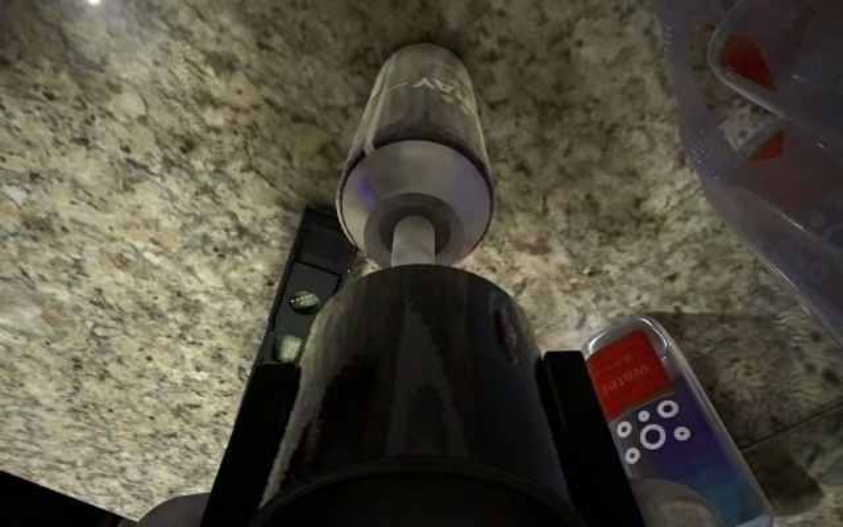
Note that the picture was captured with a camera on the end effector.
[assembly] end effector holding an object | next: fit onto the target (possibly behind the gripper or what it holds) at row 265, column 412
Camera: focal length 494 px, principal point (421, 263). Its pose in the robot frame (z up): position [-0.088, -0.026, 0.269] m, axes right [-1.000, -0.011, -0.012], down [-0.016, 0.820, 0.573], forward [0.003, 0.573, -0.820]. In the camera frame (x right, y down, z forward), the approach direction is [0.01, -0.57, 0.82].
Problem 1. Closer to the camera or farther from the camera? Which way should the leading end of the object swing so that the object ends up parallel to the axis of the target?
Closer

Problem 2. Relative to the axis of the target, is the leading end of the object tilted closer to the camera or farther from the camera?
Farther

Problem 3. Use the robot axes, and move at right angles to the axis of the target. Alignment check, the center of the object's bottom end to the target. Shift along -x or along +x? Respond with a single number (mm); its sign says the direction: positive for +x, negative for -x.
3.0

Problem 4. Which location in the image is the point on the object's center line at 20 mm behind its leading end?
(421, 433)

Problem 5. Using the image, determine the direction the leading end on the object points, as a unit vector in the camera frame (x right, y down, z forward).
[0.01, -0.48, 0.87]

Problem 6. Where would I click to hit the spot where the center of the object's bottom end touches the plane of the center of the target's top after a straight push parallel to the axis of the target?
(423, 279)

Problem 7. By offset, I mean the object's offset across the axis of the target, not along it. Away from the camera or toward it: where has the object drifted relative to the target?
Away from it

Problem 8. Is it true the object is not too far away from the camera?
No

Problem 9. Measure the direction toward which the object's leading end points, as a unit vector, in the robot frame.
[0.00, 0.10, -0.99]

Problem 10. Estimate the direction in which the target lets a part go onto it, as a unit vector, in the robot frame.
[0.00, 0.00, -1.00]

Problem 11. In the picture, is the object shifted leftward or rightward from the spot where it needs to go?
It's shifted rightward.
